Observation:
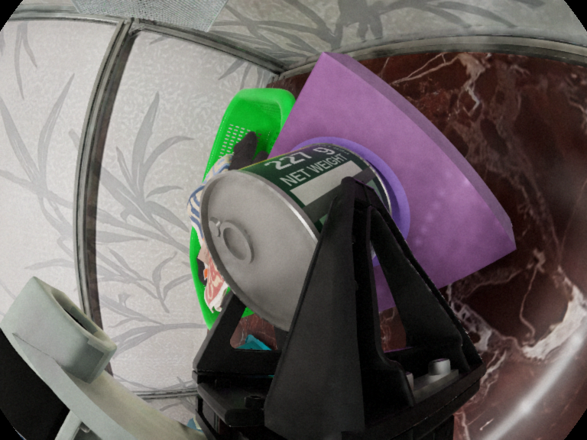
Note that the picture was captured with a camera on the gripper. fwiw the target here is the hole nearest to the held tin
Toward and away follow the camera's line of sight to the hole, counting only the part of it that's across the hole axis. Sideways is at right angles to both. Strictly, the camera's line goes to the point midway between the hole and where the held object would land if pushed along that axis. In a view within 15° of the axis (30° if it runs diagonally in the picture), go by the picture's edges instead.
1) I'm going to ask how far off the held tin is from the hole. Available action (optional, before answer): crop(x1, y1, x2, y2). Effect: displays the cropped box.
crop(150, 0, 450, 300)
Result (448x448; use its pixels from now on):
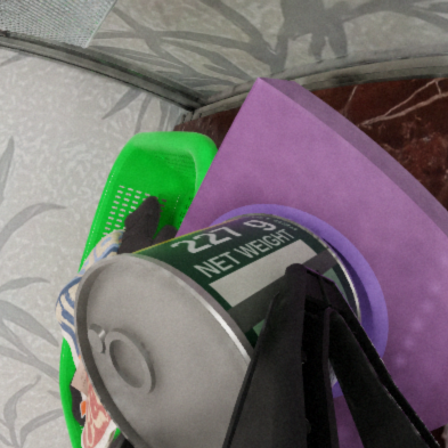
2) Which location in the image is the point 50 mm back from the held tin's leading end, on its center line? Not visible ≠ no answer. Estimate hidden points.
(177, 375)
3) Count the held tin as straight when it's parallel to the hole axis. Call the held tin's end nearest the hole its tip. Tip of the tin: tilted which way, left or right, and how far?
5° to the right
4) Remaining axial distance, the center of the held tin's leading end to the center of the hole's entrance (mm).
8.7 mm
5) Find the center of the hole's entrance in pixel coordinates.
(278, 313)
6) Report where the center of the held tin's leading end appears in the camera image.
(267, 310)
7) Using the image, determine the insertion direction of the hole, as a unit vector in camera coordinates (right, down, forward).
[0.58, -0.51, 0.64]
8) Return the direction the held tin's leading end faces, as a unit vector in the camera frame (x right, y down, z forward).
[0.61, -0.40, 0.68]
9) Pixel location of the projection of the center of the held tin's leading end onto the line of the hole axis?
(268, 324)
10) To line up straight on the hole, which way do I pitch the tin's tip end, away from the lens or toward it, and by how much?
Toward the lens, 4°
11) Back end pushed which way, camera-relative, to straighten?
Away from the camera.
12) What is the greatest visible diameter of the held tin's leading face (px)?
194 px
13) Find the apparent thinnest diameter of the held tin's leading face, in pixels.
153 px
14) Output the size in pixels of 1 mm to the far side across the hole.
1.8
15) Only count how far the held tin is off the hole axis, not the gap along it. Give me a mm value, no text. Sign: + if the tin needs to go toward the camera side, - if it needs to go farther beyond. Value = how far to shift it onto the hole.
-5.1
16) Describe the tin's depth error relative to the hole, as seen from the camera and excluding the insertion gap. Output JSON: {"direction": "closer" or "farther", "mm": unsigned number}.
{"direction": "closer", "mm": 5.1}
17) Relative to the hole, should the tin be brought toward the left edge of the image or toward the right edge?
It should be brought toward the right edge.
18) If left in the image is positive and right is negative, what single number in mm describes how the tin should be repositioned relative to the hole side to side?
-3.8 mm
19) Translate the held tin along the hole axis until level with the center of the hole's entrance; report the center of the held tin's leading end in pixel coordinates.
(277, 300)
